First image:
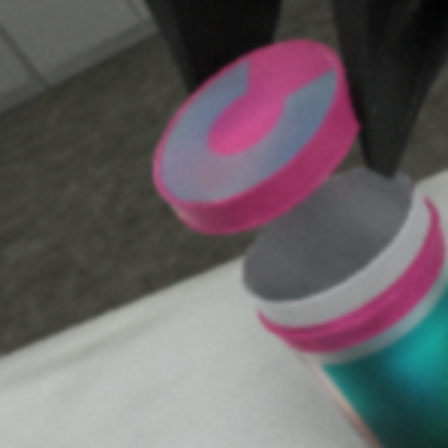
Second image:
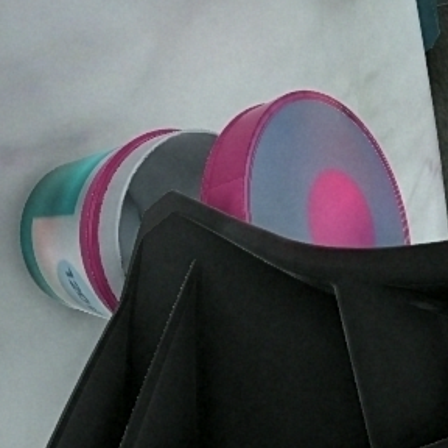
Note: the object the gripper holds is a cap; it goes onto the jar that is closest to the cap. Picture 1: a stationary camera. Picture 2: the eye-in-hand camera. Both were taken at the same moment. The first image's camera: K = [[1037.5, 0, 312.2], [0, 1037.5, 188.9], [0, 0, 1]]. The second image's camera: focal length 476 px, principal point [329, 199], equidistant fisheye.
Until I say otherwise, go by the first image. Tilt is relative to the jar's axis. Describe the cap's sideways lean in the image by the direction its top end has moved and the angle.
Left, 4°

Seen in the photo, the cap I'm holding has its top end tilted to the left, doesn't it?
Yes

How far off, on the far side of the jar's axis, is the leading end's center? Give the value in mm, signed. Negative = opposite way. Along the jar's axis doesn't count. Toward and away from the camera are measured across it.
0.3

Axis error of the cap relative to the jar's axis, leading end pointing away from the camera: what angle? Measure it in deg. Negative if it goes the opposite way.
9

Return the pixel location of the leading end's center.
[265, 145]

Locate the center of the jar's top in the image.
[326, 231]

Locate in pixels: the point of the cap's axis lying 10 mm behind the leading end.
[249, 125]

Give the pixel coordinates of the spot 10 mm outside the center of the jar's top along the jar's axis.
[311, 210]

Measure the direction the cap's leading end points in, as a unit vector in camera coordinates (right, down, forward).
[0.50, 0.63, 0.59]

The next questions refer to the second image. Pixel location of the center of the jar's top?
[208, 234]

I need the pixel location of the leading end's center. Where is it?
[307, 234]

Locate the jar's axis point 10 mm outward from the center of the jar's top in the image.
[229, 234]

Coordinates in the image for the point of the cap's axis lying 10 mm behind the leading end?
[337, 226]

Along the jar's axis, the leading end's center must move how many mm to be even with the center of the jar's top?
39.5 mm

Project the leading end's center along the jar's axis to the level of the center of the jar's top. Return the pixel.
[209, 234]

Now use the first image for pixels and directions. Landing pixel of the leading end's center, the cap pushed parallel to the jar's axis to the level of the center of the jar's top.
[324, 232]
